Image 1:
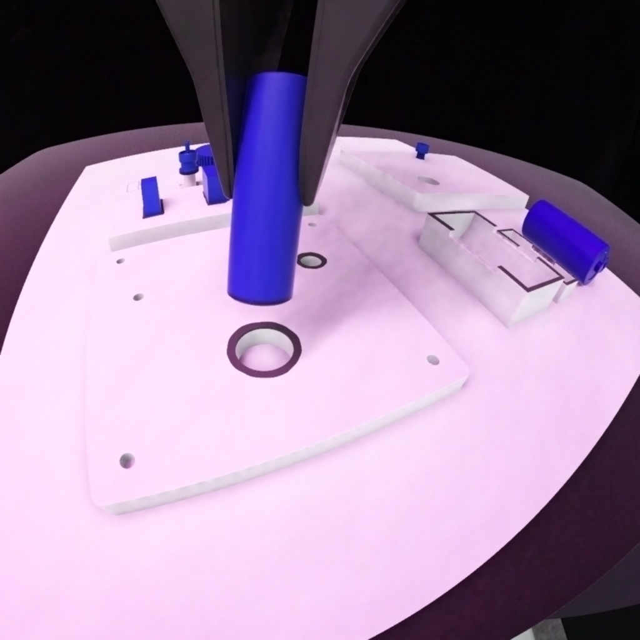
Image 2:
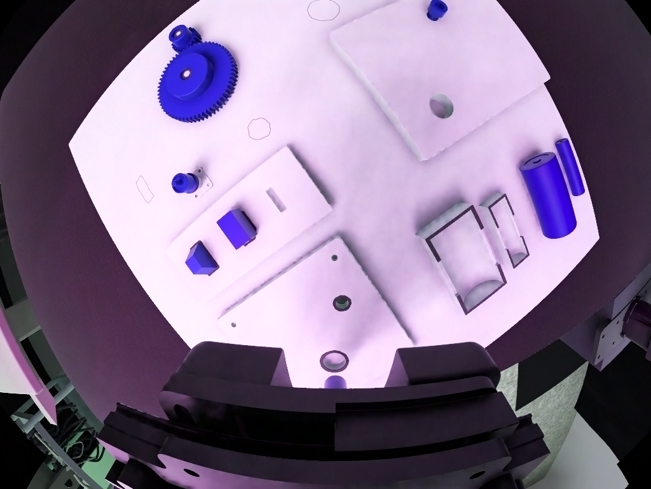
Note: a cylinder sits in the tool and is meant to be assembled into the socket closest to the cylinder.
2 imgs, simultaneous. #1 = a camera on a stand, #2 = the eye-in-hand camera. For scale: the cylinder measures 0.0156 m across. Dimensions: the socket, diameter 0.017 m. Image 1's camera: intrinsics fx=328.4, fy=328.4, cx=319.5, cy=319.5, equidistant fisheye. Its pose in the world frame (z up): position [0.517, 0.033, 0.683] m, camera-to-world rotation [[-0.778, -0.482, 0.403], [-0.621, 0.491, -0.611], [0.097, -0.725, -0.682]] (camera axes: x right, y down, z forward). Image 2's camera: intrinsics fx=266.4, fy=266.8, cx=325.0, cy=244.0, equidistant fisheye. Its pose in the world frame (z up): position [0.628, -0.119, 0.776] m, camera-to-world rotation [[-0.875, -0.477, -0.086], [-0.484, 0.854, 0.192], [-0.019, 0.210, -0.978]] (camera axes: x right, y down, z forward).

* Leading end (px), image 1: (259, 294)
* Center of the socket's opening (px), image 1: (264, 347)
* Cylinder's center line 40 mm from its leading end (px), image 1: (278, 120)
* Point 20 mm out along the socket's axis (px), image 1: (262, 294)
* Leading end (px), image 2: (335, 385)
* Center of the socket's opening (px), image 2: (334, 361)
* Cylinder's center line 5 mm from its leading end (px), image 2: (335, 387)
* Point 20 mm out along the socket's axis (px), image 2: (334, 378)
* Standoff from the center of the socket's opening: 0.0227 m
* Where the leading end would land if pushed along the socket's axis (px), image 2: (335, 365)
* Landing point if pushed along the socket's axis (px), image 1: (262, 357)
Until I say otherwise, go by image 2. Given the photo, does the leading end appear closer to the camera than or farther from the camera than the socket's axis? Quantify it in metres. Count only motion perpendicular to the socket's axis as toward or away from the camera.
Farther, 0.0036 m
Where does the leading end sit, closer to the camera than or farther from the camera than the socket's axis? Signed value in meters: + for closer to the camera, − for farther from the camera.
-0.0036
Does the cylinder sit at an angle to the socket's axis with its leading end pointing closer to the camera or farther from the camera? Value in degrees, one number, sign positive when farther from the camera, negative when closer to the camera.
+20
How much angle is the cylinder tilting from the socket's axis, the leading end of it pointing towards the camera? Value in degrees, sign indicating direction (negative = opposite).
-20
